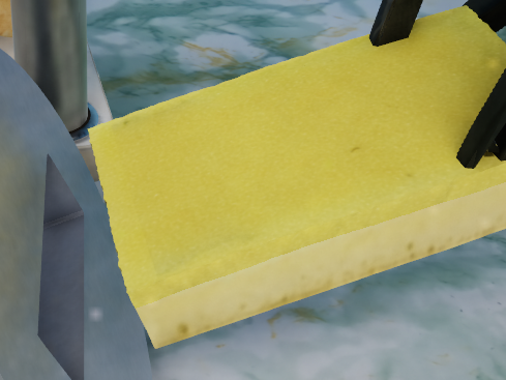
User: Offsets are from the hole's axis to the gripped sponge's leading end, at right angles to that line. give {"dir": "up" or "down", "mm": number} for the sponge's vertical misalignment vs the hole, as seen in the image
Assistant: {"dir": "up", "mm": 4}

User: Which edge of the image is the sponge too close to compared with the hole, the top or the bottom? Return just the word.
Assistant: top

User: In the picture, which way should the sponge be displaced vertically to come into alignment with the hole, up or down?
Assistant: Down

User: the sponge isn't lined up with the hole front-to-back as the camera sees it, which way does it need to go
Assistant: back, away from the camera

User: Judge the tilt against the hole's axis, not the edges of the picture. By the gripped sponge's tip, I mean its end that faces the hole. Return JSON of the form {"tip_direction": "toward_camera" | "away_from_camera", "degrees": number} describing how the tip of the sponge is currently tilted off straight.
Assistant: {"tip_direction": "toward_camera", "degrees": 10}

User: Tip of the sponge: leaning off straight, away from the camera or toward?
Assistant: Toward

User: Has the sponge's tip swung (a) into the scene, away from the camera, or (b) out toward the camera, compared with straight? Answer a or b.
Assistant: b
